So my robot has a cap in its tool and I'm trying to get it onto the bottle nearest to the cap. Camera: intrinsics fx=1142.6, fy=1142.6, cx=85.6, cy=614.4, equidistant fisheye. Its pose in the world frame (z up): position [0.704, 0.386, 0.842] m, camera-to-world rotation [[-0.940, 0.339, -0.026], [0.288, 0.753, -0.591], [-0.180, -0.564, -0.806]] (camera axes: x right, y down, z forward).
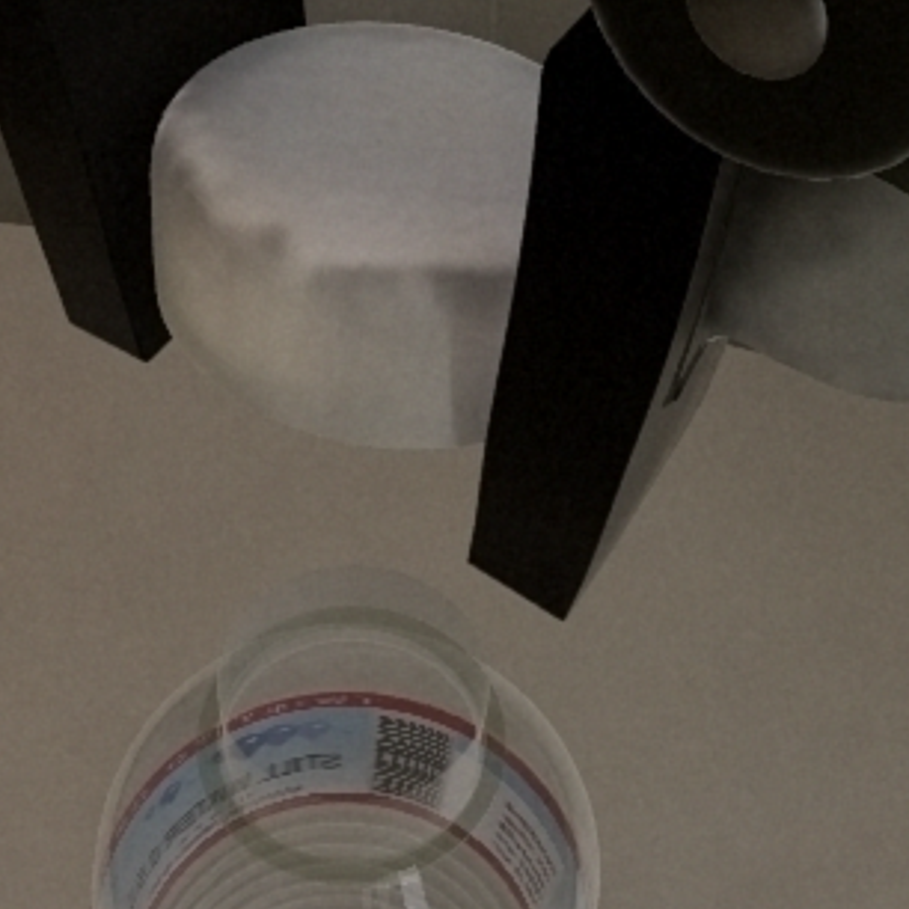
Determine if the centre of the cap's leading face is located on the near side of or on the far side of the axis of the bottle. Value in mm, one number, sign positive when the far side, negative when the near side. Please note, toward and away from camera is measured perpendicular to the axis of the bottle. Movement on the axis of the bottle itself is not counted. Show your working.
Lower end at [385, 282], bottle at [353, 676]
Gap along the axis ≈ 33.9 mm
Pushed straight on, it lands at [377, 597]
Its miss has a component of 79.3 px to the far side
Scale that way ≈ 10.14 px/mm
Offset = 79.3 / 10.14 = 7.8 mm
=> 7.8
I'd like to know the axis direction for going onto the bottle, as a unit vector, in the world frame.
[0.00, 0.00, -1.00]
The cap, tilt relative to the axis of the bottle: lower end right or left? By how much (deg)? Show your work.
Lower end at [385, 282]
10 mm back along its center line: [397, 150]
If it were straight, that would be at [383, 147]
The difference has a component of 13.8 px right
At about 17.7 px/mm, that's 13.8 / 17.7 = 0.8 mm
Its back end leans asin(0.8 / 10) = 5° that way, so its lower end points left
=> Left, 5 deg
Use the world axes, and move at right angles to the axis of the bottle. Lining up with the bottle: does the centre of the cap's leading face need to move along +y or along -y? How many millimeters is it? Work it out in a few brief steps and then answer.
Move right ≈ -1.8 mm, along [-0.89, 0.45, 0.00]
Move to the far side ≈ -7.8 mm, along [-0.45, -0.89, 0.00]
y: -1.8 × 0.45 + -7.8 × -0.89 = 6.1 mm
=> +y, 6.1 mm
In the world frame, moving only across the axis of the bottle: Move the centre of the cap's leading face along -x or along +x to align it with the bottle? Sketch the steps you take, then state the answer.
Move right ≈ -1.8 mm, along [-0.89, 0.45, 0.00]
Move to the far side ≈ -7.8 mm, along [-0.45, -0.89, 0.00]
x: -1.8 × -0.89 + -7.8 × -0.45 = 5.1 mm
=> +x
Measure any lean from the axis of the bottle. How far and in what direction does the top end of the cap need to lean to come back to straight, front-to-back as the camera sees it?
2° away from the camera
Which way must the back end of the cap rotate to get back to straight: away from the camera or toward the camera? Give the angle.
Away from the camera, 2°
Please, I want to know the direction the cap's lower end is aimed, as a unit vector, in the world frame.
[0.05, -0.06, -1.00]
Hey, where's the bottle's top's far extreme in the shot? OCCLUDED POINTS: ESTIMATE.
[358, 563]
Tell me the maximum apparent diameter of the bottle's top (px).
276 px
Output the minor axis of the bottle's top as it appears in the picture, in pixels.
236 px
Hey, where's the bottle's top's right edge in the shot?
[491, 681]
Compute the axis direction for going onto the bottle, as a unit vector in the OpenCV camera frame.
[0.18, 0.56, 0.81]
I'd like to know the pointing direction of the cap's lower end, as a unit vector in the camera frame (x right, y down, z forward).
[0.11, 0.53, 0.84]
